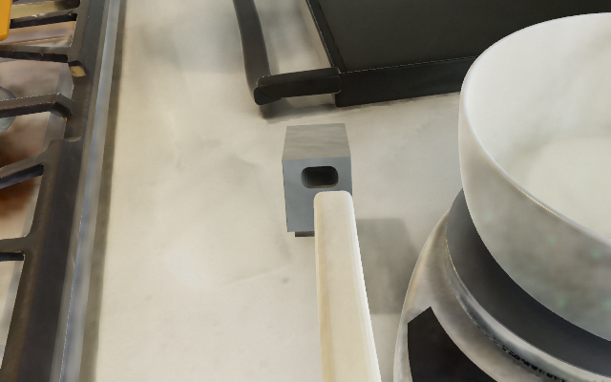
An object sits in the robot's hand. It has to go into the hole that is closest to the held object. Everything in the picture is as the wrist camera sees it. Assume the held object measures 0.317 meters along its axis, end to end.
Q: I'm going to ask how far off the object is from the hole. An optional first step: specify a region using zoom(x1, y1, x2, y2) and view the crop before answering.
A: zoom(230, 110, 390, 270)
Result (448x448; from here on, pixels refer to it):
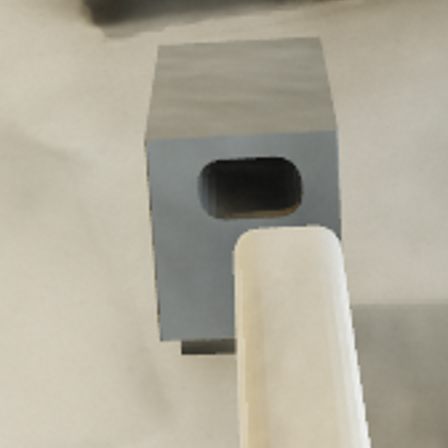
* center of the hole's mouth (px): (250, 188)
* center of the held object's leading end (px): (286, 243)
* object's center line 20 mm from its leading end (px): (294, 321)
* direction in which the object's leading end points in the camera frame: [-0.01, -0.50, 0.86]
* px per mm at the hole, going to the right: 6.4
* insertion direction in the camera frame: [0.01, -0.36, 0.93]
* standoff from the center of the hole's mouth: 2.39 cm
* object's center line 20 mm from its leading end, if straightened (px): (290, 299)
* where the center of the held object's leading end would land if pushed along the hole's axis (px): (281, 186)
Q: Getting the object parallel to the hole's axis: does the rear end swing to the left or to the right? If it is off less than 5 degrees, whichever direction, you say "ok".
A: ok
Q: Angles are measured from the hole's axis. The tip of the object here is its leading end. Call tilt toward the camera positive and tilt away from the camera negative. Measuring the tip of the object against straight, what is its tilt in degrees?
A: +9°
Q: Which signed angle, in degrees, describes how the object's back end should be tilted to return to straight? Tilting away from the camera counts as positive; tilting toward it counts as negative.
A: -9°
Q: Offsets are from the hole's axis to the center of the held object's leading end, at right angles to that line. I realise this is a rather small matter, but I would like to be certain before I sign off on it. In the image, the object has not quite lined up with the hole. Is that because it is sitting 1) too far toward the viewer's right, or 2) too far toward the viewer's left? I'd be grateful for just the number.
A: 1
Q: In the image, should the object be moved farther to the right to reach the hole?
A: No
